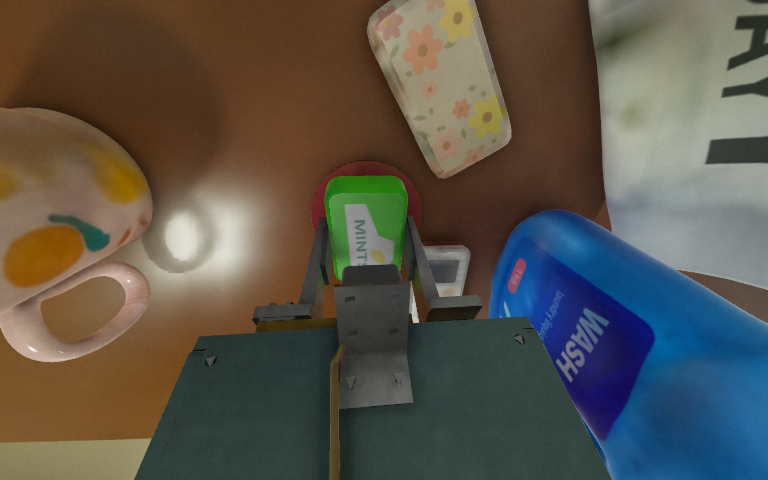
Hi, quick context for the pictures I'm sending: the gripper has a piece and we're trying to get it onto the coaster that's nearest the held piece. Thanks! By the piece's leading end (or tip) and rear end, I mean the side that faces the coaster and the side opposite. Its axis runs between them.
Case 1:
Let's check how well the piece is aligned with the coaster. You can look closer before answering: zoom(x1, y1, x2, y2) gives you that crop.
zoom(260, 130, 450, 320)
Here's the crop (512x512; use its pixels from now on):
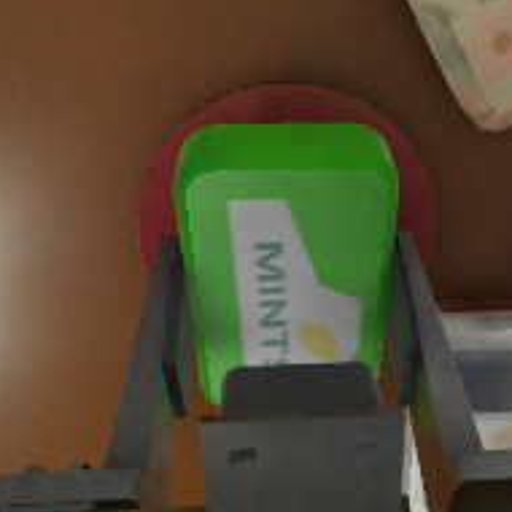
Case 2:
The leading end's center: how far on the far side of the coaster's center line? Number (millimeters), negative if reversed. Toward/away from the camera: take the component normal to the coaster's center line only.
-0.3
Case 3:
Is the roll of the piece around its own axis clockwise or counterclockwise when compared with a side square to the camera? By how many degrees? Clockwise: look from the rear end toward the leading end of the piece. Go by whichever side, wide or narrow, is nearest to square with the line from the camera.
Clockwise, 2°
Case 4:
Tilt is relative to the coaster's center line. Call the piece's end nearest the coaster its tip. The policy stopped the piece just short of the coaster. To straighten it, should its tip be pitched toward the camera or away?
Its tip should be pitched away from the camera.
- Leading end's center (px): (287, 259)
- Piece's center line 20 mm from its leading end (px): (290, 304)
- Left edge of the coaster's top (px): (137, 249)
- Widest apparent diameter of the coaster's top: 301 px
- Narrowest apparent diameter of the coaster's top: 280 px
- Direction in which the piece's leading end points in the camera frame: [-0.09, -0.64, 0.77]
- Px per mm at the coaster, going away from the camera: 3.0
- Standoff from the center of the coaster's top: 17.8 mm
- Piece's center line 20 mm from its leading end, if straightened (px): (289, 290)
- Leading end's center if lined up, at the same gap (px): (291, 259)
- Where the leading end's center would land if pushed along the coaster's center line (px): (285, 236)
